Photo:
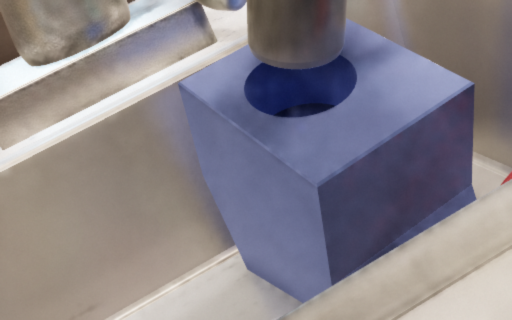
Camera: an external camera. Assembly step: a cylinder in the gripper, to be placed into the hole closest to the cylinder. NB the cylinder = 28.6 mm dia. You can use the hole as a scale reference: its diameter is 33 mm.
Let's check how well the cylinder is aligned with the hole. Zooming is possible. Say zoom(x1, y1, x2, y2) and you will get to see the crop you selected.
zoom(170, 0, 400, 230)
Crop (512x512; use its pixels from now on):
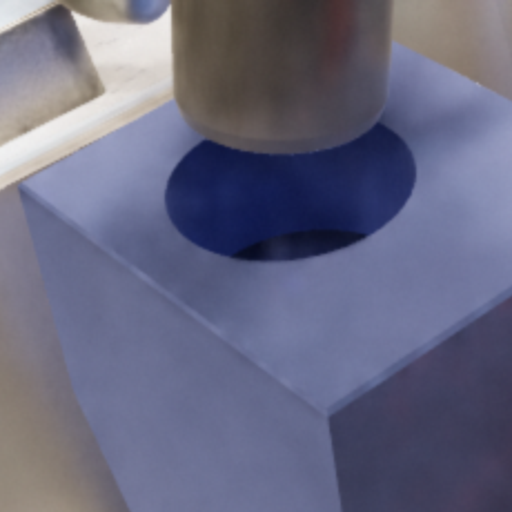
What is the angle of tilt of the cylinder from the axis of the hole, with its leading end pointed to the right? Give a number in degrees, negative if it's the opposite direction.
-8
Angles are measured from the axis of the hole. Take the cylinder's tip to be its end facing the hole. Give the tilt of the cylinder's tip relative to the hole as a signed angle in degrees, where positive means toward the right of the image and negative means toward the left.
-8°
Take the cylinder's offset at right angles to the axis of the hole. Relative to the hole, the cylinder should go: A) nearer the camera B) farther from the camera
A
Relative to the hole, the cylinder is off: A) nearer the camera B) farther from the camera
B
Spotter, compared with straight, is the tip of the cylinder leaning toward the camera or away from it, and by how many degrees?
Toward the camera, 5°
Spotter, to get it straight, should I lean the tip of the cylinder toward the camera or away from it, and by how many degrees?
Away from the camera, 5°
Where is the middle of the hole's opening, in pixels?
(289, 181)
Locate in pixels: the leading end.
(280, 104)
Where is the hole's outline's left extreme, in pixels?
(164, 200)
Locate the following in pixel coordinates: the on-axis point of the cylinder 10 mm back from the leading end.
(281, 36)
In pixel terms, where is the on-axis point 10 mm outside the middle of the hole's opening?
(279, 118)
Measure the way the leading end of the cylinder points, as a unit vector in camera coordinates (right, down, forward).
[0.02, 0.81, 0.59]
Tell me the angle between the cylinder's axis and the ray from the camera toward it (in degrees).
62
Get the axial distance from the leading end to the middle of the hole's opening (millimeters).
5
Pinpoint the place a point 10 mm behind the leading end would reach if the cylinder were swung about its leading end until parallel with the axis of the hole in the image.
(271, 40)
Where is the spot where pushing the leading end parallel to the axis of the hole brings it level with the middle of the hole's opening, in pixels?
(285, 135)
